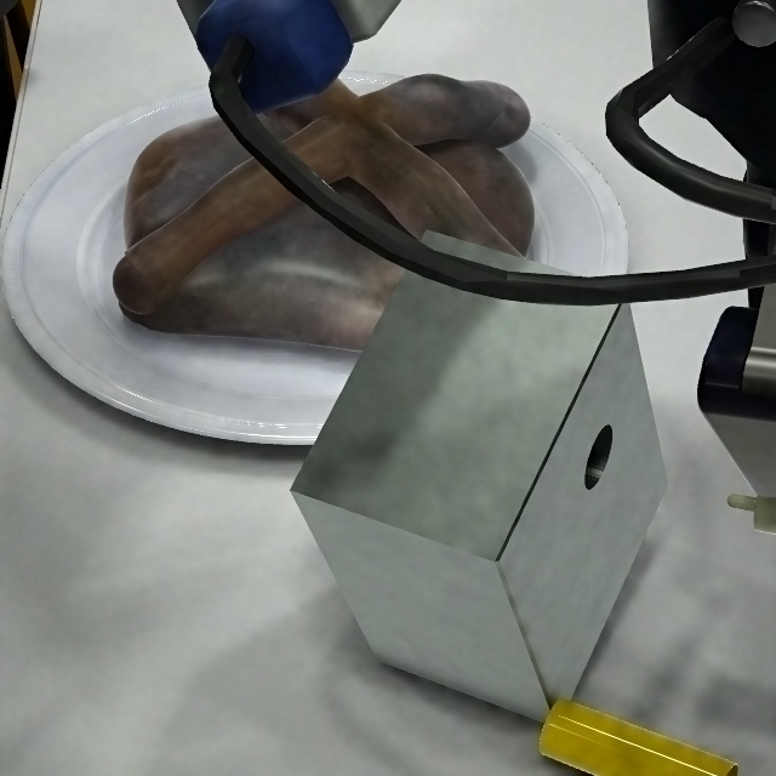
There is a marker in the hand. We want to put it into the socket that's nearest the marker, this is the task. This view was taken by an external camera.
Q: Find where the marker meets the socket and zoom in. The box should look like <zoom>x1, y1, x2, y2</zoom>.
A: <zoom>506, 370, 776, 640</zoom>
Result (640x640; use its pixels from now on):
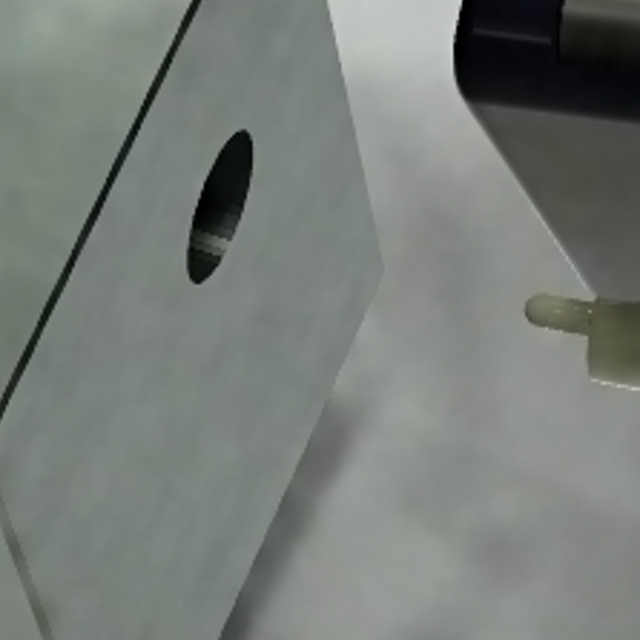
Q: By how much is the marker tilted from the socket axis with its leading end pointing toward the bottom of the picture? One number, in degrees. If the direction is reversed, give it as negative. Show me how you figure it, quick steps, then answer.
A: Leading end at (524, 307)
10 mm back along its center line: (626, 326)
If it were straight, that would be at (623, 339)
The difference has a component of 13.5 px toward the top of the picture
At about 10.5 px/mm, that's 13.5 / 10.5 = 1.3 mm
Its back end leans asin(1.3 / 10) = 7° that way, so its leading end points toward the bottom of the picture
Answer: 7
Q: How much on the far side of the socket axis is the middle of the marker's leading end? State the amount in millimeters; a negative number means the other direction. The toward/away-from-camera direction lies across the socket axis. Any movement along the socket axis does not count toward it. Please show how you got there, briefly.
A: Leading end at (524, 307), socket at (220, 207)
Gap along the axis ≈ 31.6 mm
Pushed straight in, it lands at (222, 208)
Its miss has a component of 2.4 px further from the camera
Scale that way ≈ 2.88 px/mm
Offset = 2.4 / 2.88 = 0.8 mm
Answer: 0.8
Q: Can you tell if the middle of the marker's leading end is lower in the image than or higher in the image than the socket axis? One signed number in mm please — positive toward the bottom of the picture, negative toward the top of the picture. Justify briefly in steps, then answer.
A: Leading end at (524, 307), socket at (220, 207)
Gap along the axis ≈ 31.6 mm
Pushed straight in, it lands at (222, 208)
Its miss has a component of 0.4 px toward the bottom of the picture
Scale that way ≈ 10.22 px/mm
Offset = 0.4 / 10.22 = 0.0 mm
Answer: 0.0
